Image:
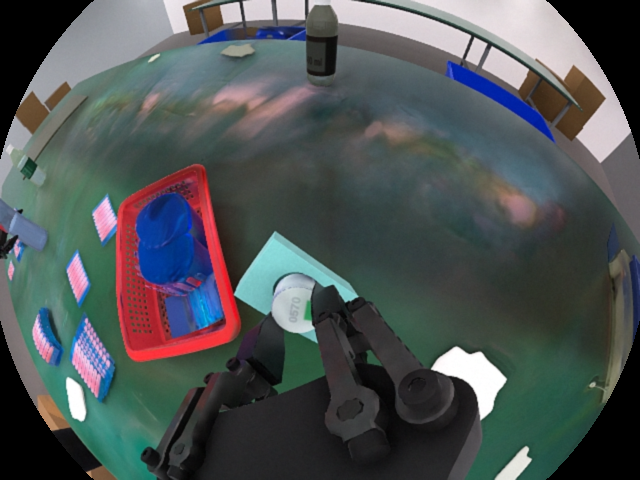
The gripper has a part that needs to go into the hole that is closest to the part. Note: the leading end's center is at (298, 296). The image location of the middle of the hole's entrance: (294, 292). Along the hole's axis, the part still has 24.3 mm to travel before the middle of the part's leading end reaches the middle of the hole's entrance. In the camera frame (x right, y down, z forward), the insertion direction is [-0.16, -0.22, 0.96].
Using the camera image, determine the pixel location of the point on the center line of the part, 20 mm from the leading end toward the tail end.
(297, 310)

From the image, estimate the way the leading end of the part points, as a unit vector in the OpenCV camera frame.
[-0.05, -0.18, 0.98]

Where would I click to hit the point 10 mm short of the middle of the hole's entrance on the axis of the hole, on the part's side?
(295, 298)

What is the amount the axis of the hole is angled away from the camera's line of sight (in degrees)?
26°

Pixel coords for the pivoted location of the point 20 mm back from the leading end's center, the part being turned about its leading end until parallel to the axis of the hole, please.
(301, 311)

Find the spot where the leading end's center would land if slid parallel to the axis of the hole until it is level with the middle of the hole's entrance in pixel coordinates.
(296, 281)

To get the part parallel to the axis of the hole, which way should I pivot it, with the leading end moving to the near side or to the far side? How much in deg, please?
Near side, 3°

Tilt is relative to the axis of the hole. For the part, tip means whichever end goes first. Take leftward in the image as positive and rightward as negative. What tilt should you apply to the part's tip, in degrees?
6°

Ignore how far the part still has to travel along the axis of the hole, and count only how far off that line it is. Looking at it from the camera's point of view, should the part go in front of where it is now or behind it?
behind

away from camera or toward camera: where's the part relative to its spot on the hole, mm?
toward camera, 9.0 mm
